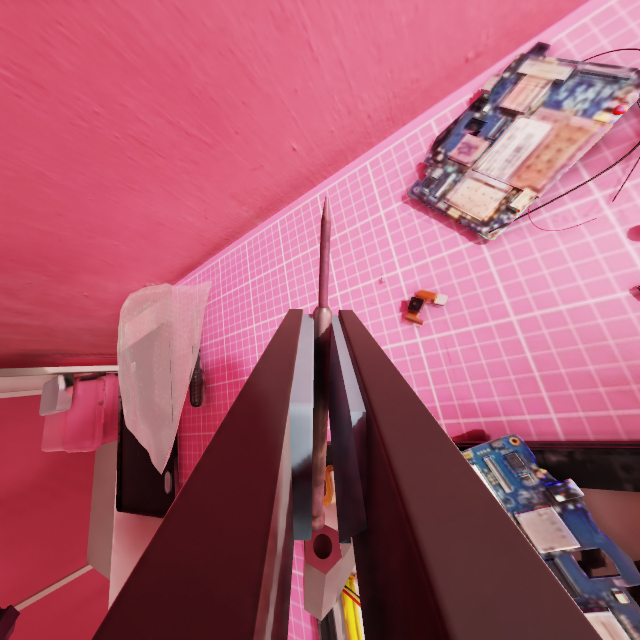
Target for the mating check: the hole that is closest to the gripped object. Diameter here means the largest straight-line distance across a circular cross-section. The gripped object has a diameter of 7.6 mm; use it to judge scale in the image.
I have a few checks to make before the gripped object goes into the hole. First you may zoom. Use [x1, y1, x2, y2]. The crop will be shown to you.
[210, 420, 420, 630]
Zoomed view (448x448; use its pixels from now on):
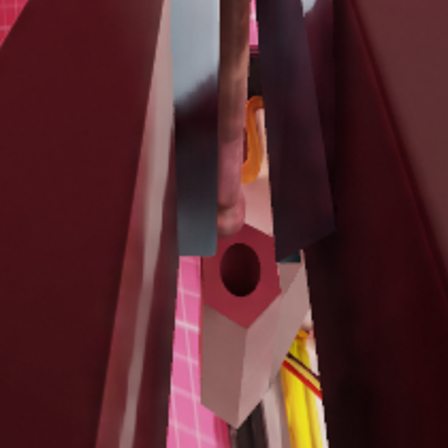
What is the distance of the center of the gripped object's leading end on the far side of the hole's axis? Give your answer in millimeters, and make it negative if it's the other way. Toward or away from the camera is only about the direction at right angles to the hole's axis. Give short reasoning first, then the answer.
Leading end at [223, 214], hole at [240, 268]
Gap along the axis ≈ 28.9 mm
Pushed straight in, it lands at [219, 300]
Its miss has a component of 34.4 px toward the camera
Scale that way ≈ 6.56 px/mm
Offset = 34.4 / 6.56 = 5.2 mm
Final answer: -5.2
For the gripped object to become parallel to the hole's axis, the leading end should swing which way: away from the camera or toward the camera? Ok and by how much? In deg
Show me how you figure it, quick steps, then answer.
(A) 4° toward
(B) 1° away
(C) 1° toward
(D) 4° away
If it were straight, the gripped object would be seen about 26° from end-on
It's seen about 30° from end-on
Its rear end leans 30 - 26 = 4° away from the camera, so its leading end points toward the camera
Final answer: D
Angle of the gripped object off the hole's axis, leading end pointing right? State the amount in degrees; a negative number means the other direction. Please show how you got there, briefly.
Leading end at [223, 214]
30 mm back along its center line: [228, 85]
If it were straight, that would be at [230, 98]
The difference has a component of 3.0 px left
At about 6.45 px/mm, that's 3.0 / 6.45 = 0.5 mm
Its rear end leans asin(0.5 / 30) = 1° that way, so its leading end points right
Final answer: 1
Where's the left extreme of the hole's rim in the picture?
[219, 266]
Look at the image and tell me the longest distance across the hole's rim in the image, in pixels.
54 px
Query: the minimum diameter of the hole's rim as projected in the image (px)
41 px
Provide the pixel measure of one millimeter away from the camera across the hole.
6.3
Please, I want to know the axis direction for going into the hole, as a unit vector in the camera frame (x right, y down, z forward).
[-0.04, 0.93, 0.37]
